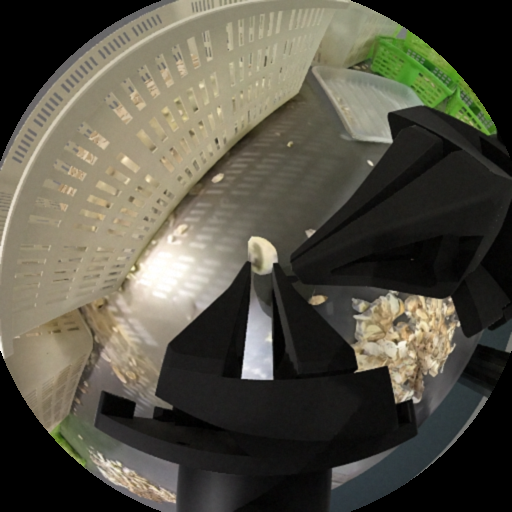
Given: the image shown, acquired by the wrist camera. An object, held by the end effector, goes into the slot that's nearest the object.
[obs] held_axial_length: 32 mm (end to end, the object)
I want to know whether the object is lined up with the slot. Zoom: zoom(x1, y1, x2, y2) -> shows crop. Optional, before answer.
zoom(190, 220, 320, 350)
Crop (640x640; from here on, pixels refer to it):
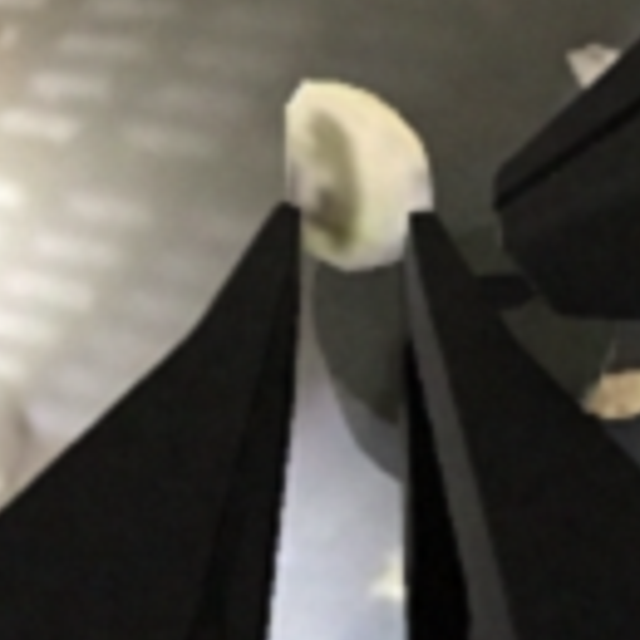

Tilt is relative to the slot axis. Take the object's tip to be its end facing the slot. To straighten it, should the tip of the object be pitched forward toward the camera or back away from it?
The tip should be pitched back away from the camera.

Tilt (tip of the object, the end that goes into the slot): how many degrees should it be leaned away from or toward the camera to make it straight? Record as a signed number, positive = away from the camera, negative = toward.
11°

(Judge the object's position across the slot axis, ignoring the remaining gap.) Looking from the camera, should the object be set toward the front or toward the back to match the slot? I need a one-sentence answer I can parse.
It should be set toward the back.

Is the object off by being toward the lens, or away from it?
Toward the lens, 6.1 mm.

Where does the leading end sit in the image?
(369, 265)

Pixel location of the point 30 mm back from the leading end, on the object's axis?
(339, 92)

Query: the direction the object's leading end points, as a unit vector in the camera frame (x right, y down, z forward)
[0.14, 0.70, 0.70]

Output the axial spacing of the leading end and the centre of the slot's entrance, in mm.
23.4 mm

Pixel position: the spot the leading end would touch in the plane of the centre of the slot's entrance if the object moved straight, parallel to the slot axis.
(381, 336)

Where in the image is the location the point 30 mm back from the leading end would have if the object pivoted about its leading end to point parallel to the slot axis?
(344, 132)

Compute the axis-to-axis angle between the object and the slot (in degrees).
11 degrees

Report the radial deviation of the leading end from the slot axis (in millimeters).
15.1 mm
